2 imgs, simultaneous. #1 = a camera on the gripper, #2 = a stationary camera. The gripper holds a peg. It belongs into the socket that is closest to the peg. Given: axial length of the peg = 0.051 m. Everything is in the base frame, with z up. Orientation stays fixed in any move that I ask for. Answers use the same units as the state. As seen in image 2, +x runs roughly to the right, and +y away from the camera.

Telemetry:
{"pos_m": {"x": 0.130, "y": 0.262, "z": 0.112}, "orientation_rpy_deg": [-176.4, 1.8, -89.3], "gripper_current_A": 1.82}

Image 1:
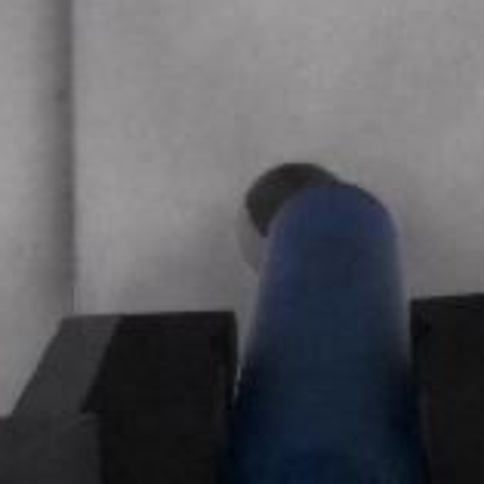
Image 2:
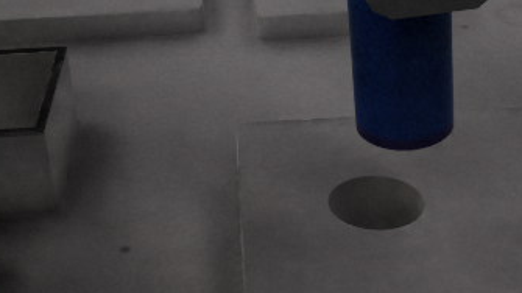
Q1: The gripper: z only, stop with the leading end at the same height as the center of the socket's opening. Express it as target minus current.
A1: {"x": 0.000, "y": 0.000, "z": -0.019}
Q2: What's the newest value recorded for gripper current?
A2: 1.82 A
